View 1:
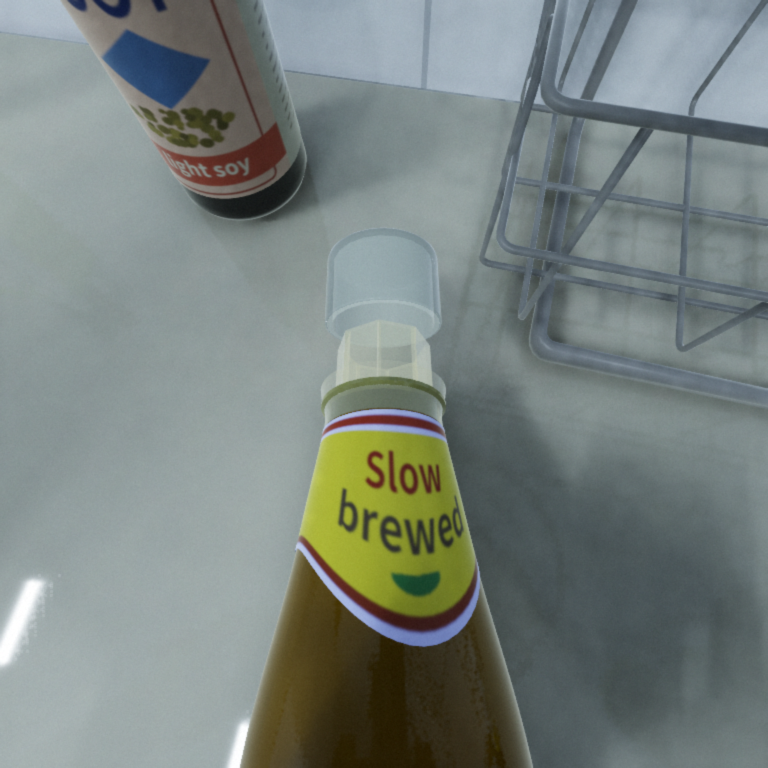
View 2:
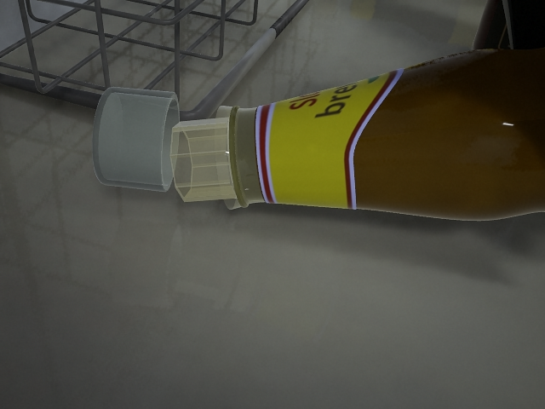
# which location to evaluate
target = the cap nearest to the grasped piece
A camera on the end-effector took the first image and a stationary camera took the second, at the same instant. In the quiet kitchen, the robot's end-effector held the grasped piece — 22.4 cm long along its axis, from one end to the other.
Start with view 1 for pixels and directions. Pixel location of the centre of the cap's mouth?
(383, 326)
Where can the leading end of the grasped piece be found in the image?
(383, 347)
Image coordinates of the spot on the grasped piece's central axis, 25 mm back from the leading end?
(383, 427)
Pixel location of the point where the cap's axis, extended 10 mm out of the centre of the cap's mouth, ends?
(383, 360)
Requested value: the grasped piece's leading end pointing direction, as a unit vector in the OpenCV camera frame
[-0.01, -0.87, 0.49]
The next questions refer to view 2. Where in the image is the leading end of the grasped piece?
(182, 161)
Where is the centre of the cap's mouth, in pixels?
(170, 142)
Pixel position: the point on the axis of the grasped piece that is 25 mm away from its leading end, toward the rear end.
(257, 155)
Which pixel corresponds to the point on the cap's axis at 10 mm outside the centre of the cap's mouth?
(201, 145)
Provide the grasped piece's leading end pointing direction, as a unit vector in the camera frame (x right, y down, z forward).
[-0.99, 0.07, 0.13]
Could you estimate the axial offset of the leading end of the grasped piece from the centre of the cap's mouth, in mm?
4
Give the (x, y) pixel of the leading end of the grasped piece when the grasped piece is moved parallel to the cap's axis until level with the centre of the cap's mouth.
(171, 160)
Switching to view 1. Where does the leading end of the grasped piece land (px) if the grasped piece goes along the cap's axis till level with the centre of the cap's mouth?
(383, 336)
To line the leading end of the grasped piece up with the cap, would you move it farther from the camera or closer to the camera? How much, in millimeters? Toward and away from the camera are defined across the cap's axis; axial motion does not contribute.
7 mm closer
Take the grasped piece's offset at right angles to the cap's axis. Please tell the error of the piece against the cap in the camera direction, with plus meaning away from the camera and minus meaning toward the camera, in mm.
+7 mm
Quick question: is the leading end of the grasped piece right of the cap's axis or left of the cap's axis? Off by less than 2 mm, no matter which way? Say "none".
none
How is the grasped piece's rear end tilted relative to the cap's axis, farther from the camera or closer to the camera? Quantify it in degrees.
13° closer
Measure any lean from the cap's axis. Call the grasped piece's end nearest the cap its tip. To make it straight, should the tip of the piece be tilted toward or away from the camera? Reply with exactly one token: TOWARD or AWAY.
TOWARD
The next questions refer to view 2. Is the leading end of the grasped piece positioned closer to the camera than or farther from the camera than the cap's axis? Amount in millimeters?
4 mm farther
